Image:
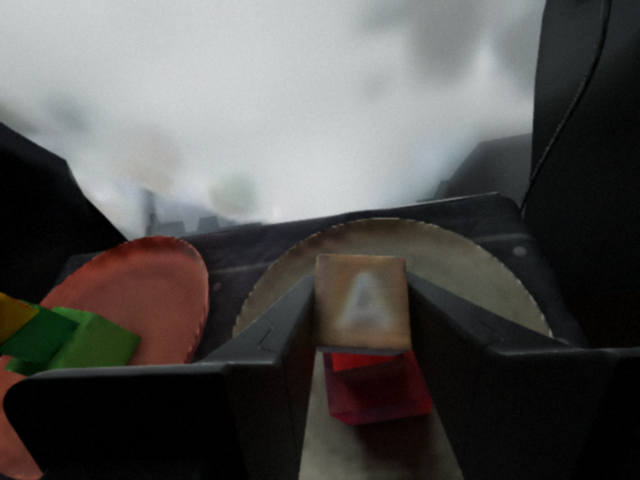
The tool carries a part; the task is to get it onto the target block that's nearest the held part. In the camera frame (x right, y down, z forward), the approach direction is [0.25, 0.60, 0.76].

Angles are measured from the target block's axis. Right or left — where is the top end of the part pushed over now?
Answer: It is pushed over to the right.
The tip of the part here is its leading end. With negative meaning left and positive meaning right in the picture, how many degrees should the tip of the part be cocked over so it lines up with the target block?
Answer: 7°
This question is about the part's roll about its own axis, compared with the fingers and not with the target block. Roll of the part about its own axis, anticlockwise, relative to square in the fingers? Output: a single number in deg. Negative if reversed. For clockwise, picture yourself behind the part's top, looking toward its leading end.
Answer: -5
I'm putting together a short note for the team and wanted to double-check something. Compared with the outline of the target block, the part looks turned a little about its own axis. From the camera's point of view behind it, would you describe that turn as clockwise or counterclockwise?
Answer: Clockwise
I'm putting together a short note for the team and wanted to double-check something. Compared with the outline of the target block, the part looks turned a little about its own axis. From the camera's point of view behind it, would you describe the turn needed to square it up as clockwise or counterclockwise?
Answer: Counterclockwise
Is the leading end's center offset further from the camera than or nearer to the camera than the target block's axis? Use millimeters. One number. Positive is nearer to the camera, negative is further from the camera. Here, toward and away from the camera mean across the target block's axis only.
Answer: 0.0
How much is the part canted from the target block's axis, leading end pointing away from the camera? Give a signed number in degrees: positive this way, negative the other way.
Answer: 16
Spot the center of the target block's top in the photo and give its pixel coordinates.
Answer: (361, 330)
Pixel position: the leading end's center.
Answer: (355, 315)
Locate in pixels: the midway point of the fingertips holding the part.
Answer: (351, 286)
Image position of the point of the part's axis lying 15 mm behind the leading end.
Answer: (358, 307)
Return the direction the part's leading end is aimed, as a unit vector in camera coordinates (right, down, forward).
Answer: [0.06, 0.42, 0.91]
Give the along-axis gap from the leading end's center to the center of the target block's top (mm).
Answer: 16.9
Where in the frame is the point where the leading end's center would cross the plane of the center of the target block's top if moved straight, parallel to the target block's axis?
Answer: (361, 330)
